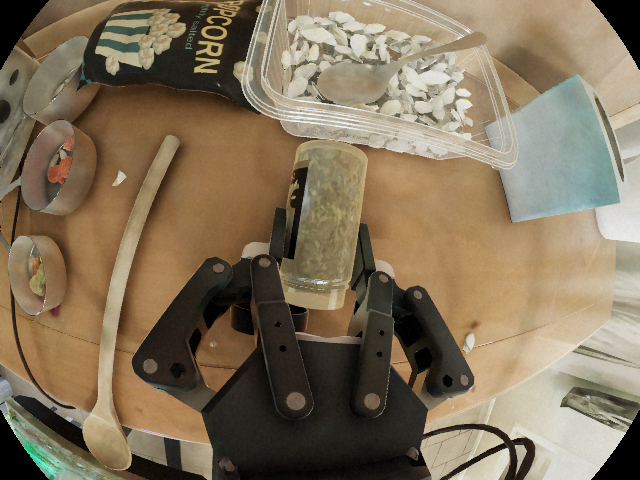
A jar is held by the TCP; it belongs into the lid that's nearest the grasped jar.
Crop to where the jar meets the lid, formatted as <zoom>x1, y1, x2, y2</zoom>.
<zoom>210, 170, 440, 400</zoom>
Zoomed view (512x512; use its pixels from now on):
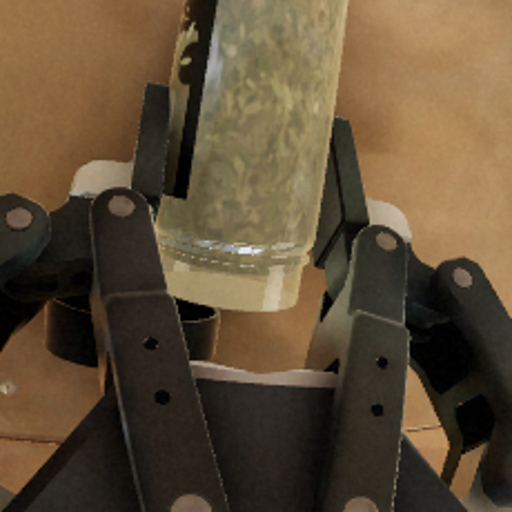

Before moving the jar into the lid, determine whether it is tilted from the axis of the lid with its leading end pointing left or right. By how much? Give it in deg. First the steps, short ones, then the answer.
Leading end at x=223, y=289
50 mm back along its center line: x=252, y=95
If it were straight, that would be at x=246, y=96
The difference has a component of 4.6 px right
At about 3.89 px/mm, that's 4.6 / 3.89 = 1.2 mm
Its back end leans asin(1.2 / 50) = 1° that way, so its leading end points left
Answer: left, 1°

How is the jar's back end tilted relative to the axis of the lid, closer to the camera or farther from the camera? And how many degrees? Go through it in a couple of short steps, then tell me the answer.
If it were straight, the jar would be seen about 81° from end-on
It's seen about 77° from end-on
Its back end leans 81 - 77 = 4° closer to the camera, so its leading end points farther from the camera
Answer: closer, 4°

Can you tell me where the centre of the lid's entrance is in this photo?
x=133, y=301

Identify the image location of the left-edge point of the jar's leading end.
x=150, y=279

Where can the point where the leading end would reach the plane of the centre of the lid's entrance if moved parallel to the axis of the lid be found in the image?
x=220, y=311

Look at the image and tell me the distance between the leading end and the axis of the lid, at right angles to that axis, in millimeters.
22.5 mm
